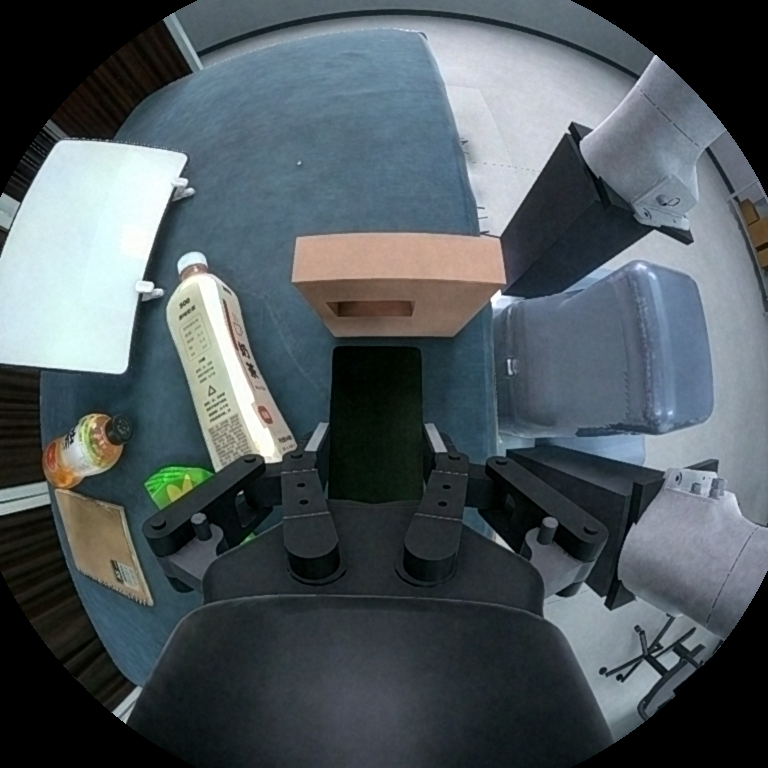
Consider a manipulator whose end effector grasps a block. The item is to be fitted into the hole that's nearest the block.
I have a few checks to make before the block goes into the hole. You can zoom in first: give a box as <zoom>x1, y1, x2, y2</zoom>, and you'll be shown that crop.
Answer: <zoom>220, 240, 520, 540</zoom>
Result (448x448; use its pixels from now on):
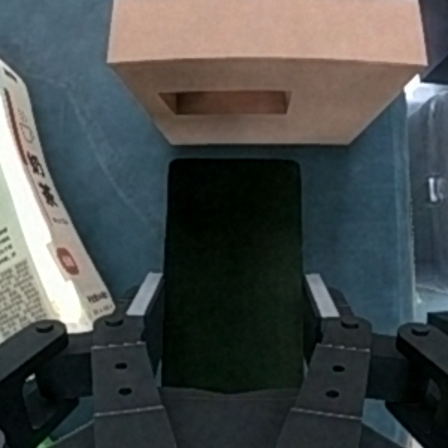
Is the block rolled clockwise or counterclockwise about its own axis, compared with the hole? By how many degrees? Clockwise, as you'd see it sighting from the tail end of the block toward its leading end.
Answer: Clockwise, 3 deg
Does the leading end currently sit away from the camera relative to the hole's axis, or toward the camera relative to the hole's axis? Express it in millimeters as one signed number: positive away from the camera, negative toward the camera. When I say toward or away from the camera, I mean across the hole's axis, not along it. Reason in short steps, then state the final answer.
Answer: Leading end at [234, 171], hole at [226, 103]
Gap along the axis ≈ 27.3 mm
Pushed straight in, it lands at [234, 104]
Its miss has a component of 1.4 px away from the camera
Scale that way ≈ 0.76 px/mm
Offset = 1.4 / 0.76 = 1.8 mm
Answer: +1.8
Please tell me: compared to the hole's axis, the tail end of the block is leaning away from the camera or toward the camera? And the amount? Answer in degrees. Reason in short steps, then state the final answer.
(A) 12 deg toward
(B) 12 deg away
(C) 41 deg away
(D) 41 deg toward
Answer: If it were straight, the block would be seen about 81° from end-on
It's seen about 69° from end-on
Its tail end leans 81 - 69 = 12° toward the camera, so its leading end points away from the camera
Answer: A
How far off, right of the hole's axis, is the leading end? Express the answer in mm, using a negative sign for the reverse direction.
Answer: +3.2
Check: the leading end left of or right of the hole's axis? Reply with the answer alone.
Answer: Right
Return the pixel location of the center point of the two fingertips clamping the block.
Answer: [233, 304]
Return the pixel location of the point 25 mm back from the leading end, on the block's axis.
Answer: [233, 233]
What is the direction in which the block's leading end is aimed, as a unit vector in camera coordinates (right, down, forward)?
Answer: [0.01, -0.96, 0.26]
